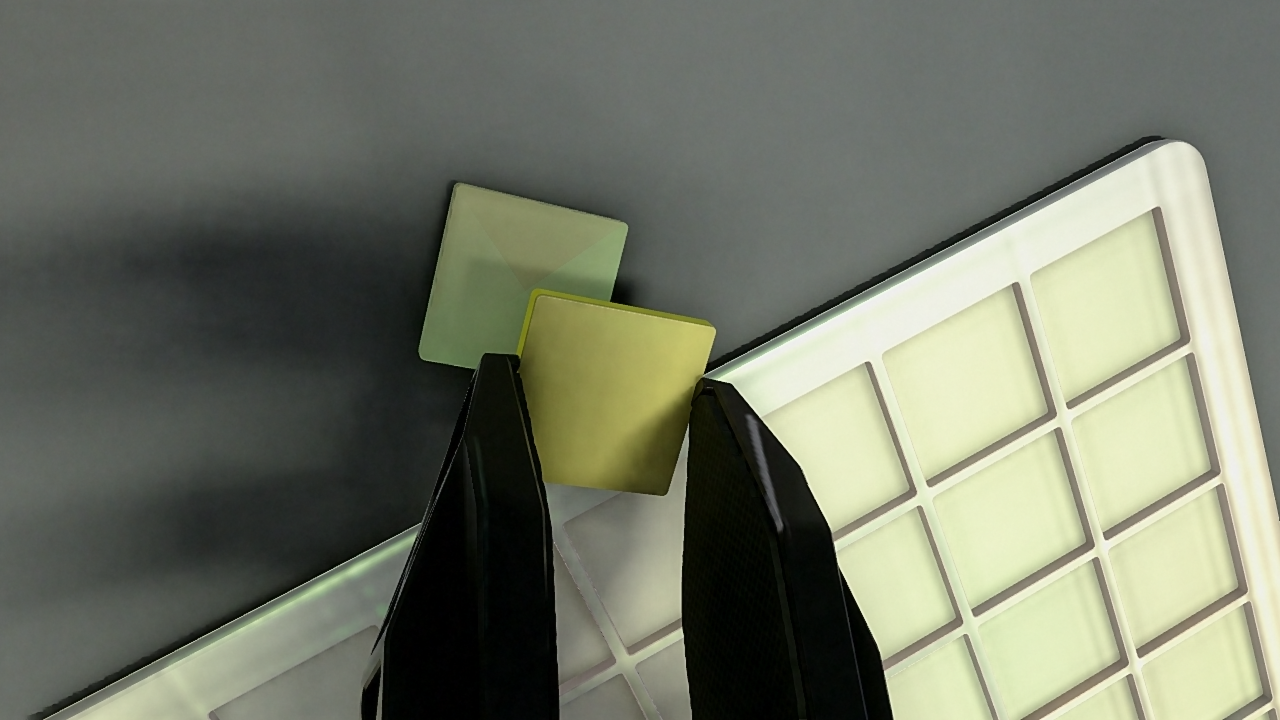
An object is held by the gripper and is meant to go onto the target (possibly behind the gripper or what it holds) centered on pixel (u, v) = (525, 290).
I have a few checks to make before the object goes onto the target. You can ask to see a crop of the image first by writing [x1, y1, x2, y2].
[350, 140, 850, 640]
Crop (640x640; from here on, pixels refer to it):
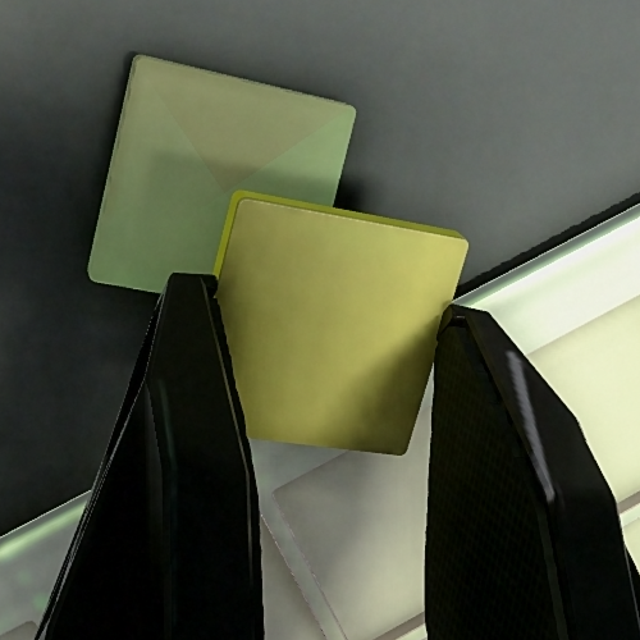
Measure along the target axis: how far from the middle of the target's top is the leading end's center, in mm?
Can't tell exactly when looking along the axis: roughly 2 to 19 mm. A side view would settle it.
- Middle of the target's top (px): (224, 193)
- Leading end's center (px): (320, 324)
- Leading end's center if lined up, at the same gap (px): (249, 219)
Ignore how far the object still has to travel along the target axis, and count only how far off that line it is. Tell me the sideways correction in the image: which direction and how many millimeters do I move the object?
Left, 7.7 mm
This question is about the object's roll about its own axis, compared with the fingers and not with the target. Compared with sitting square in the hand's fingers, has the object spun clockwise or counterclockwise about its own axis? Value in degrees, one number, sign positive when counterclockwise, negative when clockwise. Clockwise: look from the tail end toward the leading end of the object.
0
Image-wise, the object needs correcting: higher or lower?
Higher
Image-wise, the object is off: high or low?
Low
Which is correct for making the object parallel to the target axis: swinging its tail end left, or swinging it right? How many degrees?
2° left
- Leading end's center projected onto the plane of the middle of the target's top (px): (290, 289)
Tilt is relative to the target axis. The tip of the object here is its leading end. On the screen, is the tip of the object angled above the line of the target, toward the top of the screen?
Yes
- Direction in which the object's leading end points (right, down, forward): [-0.30, -0.33, 0.89]
